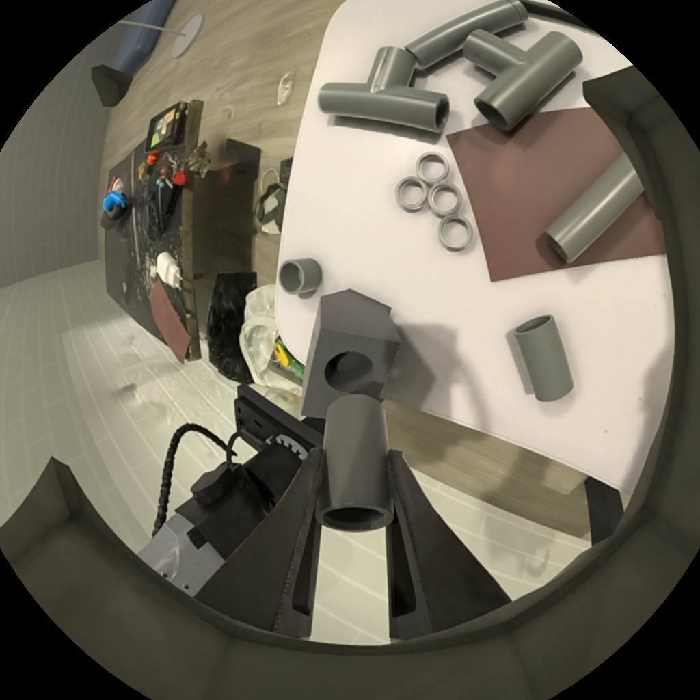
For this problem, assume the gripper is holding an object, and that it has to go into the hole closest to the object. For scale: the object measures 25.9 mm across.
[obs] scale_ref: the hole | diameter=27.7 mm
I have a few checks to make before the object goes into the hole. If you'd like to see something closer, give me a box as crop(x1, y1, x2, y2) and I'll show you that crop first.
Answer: crop(150, 290, 450, 590)
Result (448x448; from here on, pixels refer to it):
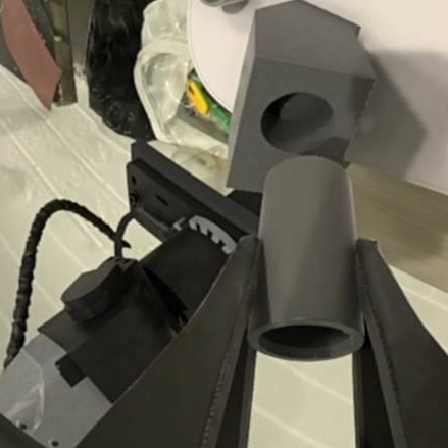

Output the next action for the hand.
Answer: Tilt the object's rear end 6.7° right, pivoting on its leading end. Shift the object 2 mm away from the camera. Then guide it straight in.

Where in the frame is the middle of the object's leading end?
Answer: (308, 186)

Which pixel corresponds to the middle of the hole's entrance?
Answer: (298, 123)

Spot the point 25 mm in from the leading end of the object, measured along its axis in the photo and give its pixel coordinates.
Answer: (307, 254)

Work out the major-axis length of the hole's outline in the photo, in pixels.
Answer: 75

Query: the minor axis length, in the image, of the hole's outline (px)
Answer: 60

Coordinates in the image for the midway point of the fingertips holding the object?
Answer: (307, 252)

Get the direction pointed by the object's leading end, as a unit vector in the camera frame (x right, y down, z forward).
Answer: [0.02, -0.54, 0.84]

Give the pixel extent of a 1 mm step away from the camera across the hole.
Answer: 2.2

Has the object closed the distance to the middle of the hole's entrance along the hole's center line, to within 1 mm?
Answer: no

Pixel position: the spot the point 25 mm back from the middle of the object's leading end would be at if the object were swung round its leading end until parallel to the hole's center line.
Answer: (318, 254)

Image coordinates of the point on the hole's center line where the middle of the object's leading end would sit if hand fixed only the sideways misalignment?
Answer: (308, 190)

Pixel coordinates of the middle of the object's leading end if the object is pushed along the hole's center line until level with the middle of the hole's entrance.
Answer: (297, 120)
